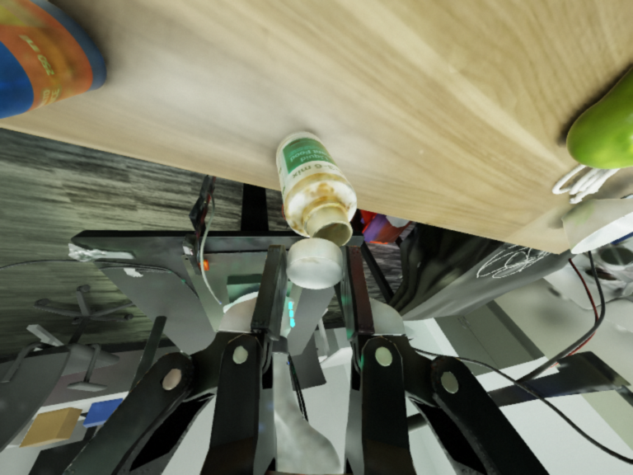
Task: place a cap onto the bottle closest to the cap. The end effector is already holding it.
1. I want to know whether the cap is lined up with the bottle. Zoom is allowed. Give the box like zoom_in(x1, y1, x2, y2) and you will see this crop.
zoom_in(260, 180, 400, 320)
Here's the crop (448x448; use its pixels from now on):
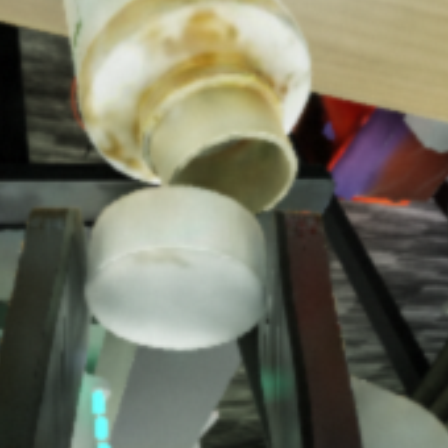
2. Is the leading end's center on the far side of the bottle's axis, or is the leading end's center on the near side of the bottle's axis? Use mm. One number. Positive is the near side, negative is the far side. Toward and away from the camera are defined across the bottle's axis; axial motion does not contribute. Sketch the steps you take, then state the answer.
Leading end at (177, 243), bottle at (232, 184)
Gap along the axis ≈ 4.4 mm
Pushed straight on, it lands at (171, 222)
Its miss has a component of 16.6 px to the far side
Scale that way ≈ 3.99 px/mm
Offset = 16.6 / 3.99 = 4.2 mm
Final answer: -4.2
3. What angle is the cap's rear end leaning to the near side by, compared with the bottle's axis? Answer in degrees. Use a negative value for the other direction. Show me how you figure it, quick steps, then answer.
Leading end at (177, 243)
10 mm back along its center line: (175, 297)
If it were straight, that would be at (193, 297)
The difference has a component of 3.0 px to the near side
At about 3.68 px/mm, that's 3.0 / 3.68 = 0.8 mm
Its rear end leans asin(0.8 / 10) = 5° that way, so its leading end points to the far side
Final answer: 5
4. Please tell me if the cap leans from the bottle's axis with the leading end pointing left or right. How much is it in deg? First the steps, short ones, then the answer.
Leading end at (177, 243)
10 mm back along its center line: (175, 297)
If it were straight, that would be at (193, 297)
The difference has a component of 16.8 px left
At about 6.85 px/mm, that's 16.8 / 6.85 = 2.5 mm
Its rear end leans asin(2.5 / 10) = 14° that way, so its leading end points right
Final answer: right, 14 degrees
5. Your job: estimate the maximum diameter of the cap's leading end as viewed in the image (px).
172 px
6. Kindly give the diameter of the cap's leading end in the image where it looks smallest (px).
109 px
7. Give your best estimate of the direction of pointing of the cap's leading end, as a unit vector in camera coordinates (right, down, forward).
[0.03, -0.71, 0.70]
